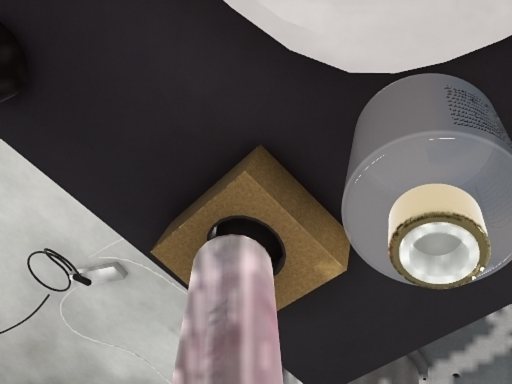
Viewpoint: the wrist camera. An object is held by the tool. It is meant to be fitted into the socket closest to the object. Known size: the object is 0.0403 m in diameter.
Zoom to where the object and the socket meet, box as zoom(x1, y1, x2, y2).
zoom(70, 94, 360, 384)
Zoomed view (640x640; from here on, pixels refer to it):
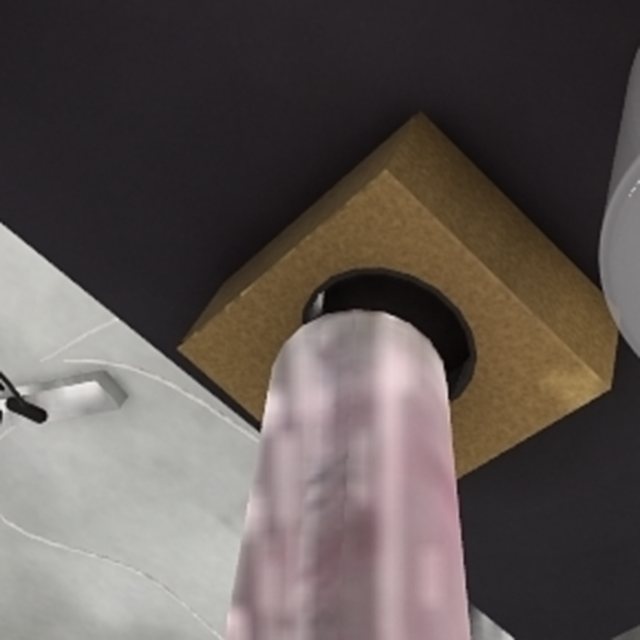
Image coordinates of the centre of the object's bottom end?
(358, 386)
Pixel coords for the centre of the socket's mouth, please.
(387, 344)
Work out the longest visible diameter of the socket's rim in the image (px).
167
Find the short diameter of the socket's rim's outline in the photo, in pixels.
127
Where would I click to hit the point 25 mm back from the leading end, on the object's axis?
(355, 452)
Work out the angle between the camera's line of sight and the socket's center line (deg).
41
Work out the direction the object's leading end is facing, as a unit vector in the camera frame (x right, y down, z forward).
[-0.02, -0.40, 0.92]
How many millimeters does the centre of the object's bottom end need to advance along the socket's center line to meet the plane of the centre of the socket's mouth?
17.4 mm
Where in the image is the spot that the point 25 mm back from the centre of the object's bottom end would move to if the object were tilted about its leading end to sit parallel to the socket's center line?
(324, 461)
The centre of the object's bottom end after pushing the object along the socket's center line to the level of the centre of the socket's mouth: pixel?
(379, 341)
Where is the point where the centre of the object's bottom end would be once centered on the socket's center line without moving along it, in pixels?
(367, 389)
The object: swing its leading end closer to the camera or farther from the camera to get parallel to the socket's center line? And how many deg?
12° closer
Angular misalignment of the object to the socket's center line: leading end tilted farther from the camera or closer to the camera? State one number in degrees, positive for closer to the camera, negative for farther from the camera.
-12
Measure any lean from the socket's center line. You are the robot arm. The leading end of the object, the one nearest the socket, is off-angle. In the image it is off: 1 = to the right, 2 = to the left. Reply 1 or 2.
2
